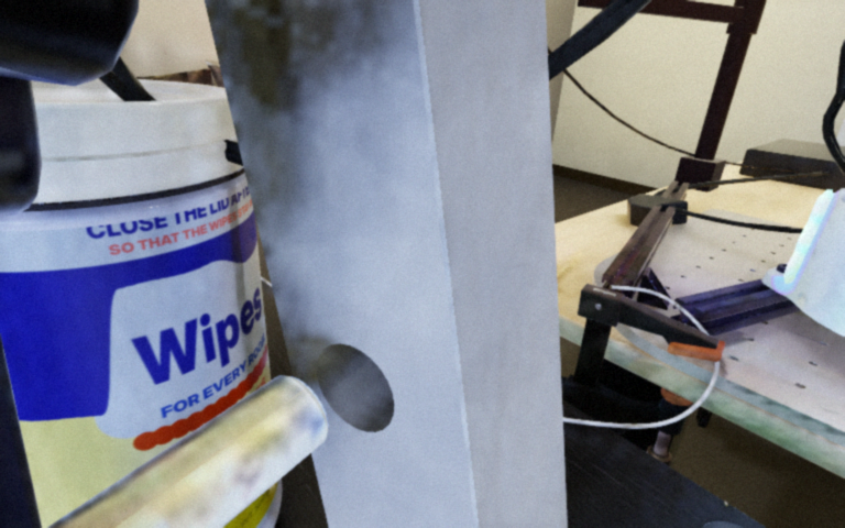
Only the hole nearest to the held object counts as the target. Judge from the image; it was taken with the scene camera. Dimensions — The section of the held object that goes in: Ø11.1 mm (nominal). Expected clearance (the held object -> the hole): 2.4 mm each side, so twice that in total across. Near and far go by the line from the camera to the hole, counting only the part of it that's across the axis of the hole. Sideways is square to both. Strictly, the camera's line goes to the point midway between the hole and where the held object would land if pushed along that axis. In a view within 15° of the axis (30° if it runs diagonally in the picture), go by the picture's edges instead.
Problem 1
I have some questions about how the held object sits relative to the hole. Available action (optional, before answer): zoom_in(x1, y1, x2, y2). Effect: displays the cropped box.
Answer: zoom_in(110, 218, 420, 528)
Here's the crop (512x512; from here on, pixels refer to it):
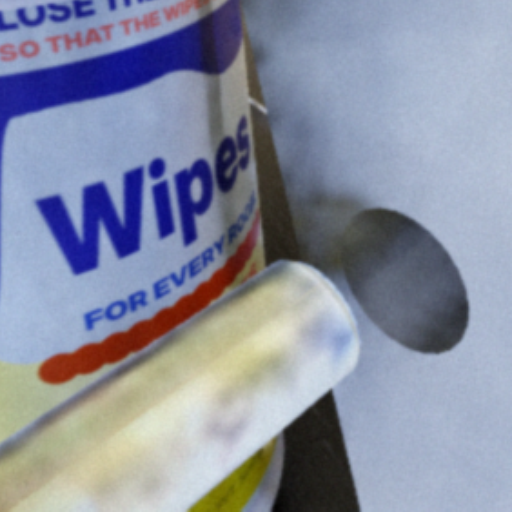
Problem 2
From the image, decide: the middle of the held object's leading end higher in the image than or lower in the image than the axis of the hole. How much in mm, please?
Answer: higher, 2.6 mm
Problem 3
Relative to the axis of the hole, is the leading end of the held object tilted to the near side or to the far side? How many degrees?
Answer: near side, 7 deg
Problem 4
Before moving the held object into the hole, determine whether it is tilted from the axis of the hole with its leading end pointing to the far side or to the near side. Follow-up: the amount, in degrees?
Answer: near side, 7 deg
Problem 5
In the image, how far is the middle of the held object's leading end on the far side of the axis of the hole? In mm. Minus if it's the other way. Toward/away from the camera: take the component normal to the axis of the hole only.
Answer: -2.8
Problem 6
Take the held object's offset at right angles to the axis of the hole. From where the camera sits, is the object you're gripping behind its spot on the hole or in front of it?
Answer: In front
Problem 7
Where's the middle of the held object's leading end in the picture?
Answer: [321, 309]
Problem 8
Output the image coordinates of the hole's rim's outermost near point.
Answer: [445, 248]
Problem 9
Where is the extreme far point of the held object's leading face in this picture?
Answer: [300, 327]
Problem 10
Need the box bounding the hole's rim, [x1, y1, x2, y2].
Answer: [341, 207, 469, 353]
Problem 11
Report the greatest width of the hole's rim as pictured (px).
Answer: 166 px
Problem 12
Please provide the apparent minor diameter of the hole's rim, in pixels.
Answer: 103 px
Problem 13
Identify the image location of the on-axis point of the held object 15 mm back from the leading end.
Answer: [157, 432]
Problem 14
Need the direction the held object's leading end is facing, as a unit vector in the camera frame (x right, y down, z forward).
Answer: [0.60, -0.37, 0.71]
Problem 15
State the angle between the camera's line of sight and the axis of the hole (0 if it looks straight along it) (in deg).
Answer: 53 deg
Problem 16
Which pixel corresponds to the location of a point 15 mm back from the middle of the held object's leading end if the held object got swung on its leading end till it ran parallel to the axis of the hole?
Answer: [166, 429]
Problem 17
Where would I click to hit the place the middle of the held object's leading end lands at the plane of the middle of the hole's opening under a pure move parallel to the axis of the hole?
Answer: [399, 249]
